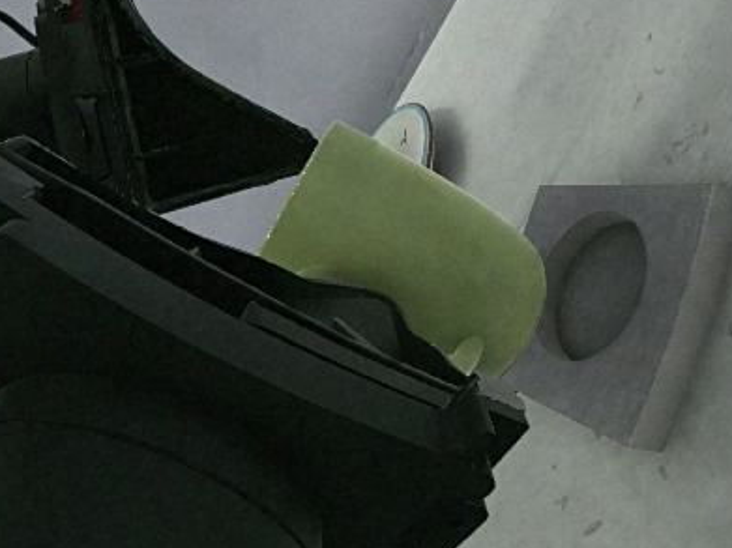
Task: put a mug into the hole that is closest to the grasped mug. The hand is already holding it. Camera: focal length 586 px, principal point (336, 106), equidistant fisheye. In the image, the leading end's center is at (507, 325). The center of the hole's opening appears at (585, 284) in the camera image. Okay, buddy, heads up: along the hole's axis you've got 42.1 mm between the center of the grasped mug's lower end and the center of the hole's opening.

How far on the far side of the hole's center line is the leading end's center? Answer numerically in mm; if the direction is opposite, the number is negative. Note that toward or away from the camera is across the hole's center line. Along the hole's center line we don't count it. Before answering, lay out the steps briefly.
Leading end at (507, 325), hole at (585, 284)
Gap along the axis ≈ 42.1 mm
Pushed straight in, it lands at (577, 348)
Its miss has a component of 16.1 px nearer to the camera
Scale that way ≈ 1.44 px/mm
Offset = 16.1 / 1.44 = 11.2 mm
Answer: -11.2
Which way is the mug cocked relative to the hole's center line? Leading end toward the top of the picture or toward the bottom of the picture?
down
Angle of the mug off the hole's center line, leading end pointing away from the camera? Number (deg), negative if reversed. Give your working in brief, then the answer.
If it were straight, the mug would be seen about 54° from end-on
It's seen about 68° from end-on
Its back end leans 68 - 54 = 14° further from the camera, so its leading end points nearer to the camera
Answer: -14
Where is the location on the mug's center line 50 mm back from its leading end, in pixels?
(402, 273)
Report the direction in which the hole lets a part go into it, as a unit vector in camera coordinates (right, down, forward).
[0.88, 0.43, 0.22]
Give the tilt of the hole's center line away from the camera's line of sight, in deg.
48°
